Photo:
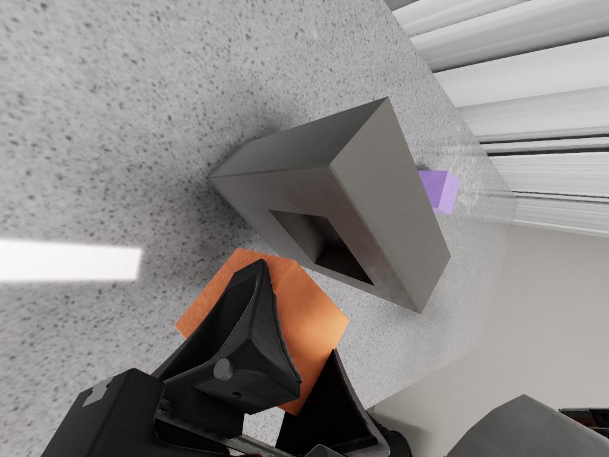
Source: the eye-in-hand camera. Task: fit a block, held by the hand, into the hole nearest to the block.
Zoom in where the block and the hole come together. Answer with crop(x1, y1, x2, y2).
crop(190, 130, 410, 350)
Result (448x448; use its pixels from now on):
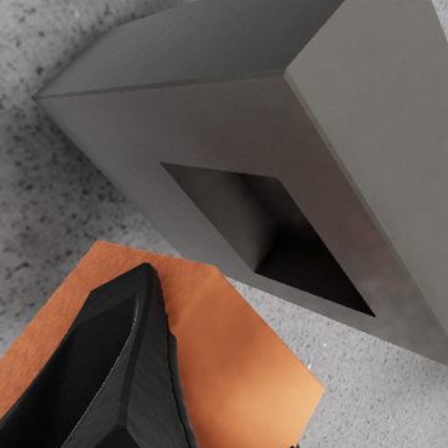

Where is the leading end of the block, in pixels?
(208, 310)

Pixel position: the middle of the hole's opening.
(262, 236)

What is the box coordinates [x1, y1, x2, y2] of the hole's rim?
[158, 161, 377, 318]

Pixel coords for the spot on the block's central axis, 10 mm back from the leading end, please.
(190, 337)

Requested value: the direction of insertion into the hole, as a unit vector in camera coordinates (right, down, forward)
[0.59, -0.73, 0.34]

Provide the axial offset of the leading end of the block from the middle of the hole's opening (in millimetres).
30.8 mm

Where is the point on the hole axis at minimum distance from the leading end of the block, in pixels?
(207, 309)

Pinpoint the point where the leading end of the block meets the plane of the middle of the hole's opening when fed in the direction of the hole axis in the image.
(263, 237)

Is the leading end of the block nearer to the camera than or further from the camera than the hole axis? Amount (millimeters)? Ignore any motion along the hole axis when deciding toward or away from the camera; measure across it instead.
nearer, 0.2 mm

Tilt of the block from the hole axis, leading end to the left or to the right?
left

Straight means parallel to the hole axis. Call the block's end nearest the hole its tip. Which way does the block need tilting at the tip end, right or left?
Right

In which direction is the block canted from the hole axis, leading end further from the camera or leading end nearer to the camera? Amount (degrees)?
further, 5°

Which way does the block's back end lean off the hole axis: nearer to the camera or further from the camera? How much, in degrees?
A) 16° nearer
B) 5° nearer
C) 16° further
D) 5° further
B
